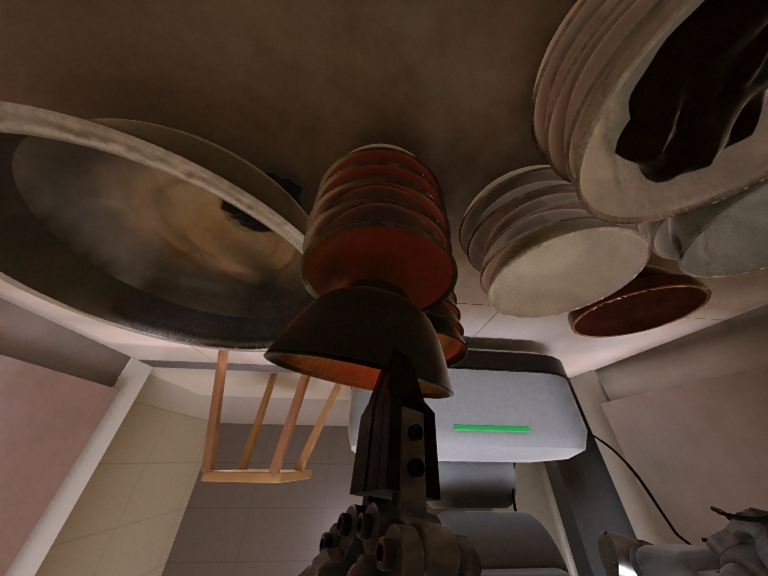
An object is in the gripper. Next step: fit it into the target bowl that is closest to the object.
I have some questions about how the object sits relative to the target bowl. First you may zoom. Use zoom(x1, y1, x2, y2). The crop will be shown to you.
zoom(260, 180, 540, 460)
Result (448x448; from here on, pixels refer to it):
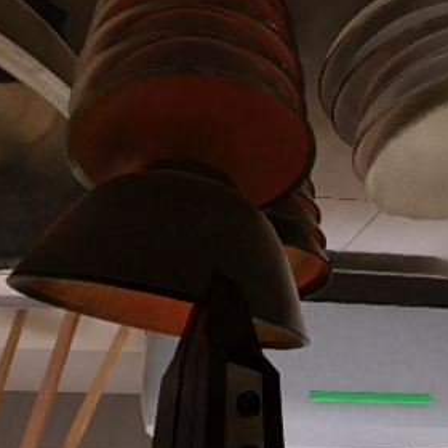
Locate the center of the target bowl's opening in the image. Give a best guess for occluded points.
(189, 166)
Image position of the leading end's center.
(190, 185)
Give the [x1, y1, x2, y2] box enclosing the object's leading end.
[141, 157, 239, 207]
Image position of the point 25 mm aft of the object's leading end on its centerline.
(179, 231)
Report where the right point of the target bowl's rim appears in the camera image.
(306, 170)
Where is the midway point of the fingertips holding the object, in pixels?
(222, 257)
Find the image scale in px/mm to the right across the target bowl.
2.0
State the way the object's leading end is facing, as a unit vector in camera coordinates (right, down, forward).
[0.19, -0.85, 0.49]
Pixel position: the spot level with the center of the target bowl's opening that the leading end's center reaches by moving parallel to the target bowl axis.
(190, 173)
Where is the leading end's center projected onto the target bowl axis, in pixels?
(189, 178)
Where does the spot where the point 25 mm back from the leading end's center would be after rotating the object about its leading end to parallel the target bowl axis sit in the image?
(188, 229)
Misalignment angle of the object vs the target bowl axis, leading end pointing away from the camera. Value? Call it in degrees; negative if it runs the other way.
-6.0
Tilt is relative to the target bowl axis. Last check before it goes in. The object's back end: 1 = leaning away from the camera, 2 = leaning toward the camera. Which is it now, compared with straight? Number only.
1
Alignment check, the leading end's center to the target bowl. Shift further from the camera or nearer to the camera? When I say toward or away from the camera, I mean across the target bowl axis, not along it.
nearer
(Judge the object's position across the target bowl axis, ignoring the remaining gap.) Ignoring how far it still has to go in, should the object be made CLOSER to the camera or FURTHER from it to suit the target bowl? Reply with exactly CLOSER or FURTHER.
CLOSER
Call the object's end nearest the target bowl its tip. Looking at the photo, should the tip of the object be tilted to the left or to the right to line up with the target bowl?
To the left.
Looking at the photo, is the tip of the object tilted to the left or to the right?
To the right.
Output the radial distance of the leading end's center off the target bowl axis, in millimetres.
5.6
